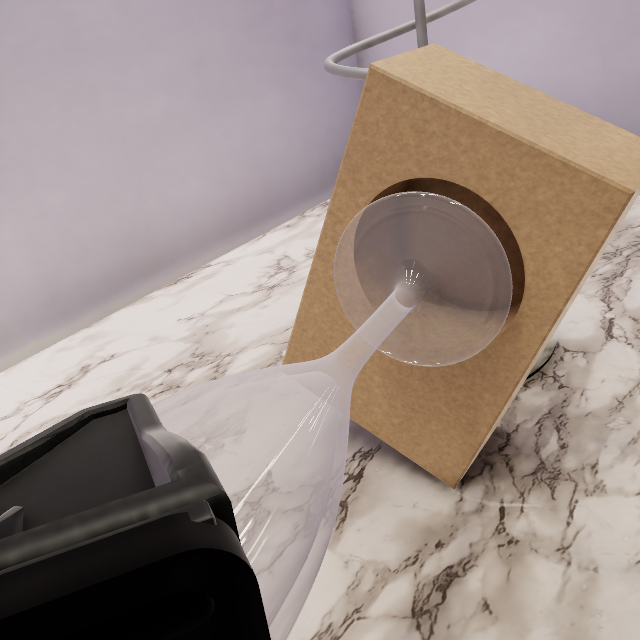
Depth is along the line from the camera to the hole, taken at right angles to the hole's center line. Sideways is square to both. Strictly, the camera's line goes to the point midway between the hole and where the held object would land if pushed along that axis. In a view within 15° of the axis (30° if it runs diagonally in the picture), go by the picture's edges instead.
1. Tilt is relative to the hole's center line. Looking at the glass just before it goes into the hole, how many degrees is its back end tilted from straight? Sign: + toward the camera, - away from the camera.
+9°
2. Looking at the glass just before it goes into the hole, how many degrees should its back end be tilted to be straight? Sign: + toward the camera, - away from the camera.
-9°
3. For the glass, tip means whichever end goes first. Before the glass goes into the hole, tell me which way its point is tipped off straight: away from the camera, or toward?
Away
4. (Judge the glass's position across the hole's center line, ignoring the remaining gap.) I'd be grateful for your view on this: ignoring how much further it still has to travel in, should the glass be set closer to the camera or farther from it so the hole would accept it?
closer
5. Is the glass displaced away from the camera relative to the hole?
Yes
